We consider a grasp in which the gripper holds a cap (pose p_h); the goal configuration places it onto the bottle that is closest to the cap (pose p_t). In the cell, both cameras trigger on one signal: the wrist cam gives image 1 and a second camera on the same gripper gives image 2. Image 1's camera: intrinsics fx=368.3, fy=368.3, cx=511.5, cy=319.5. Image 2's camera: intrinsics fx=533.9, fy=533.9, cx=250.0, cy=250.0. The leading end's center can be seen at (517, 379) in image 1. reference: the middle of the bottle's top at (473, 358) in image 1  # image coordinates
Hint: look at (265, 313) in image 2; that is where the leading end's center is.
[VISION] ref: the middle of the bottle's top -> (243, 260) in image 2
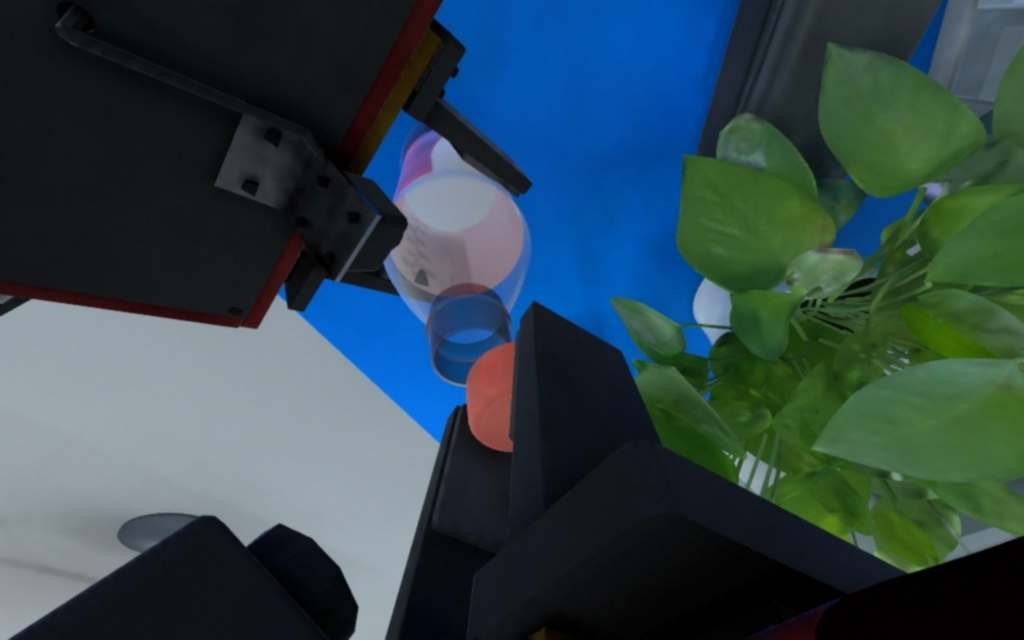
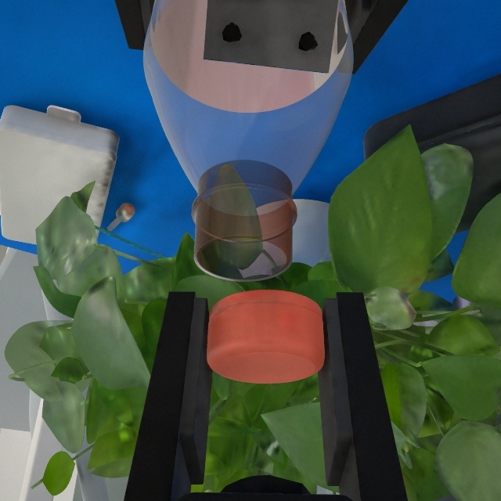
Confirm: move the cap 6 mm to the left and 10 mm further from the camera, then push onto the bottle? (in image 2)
Not yet. That move goes the wrong way. Move the cap 6 mm to the left and 10 mm nearer to the camera. Then push it straight on.
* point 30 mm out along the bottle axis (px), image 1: (483, 443)
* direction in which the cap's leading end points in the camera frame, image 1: [-0.16, -0.59, 0.79]
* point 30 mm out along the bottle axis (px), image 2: (239, 375)
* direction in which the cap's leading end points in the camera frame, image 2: [0.01, -0.86, 0.51]
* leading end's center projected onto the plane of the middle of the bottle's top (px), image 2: (266, 278)
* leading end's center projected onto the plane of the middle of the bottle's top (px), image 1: (511, 354)

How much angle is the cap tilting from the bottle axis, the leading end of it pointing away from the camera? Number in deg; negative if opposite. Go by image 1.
1

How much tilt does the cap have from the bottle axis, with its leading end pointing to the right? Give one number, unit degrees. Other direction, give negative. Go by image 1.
0

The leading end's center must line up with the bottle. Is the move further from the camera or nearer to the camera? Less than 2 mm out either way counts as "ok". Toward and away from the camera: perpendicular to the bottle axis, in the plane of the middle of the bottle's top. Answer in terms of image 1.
ok

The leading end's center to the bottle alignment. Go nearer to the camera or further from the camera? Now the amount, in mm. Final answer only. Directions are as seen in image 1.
2 mm nearer
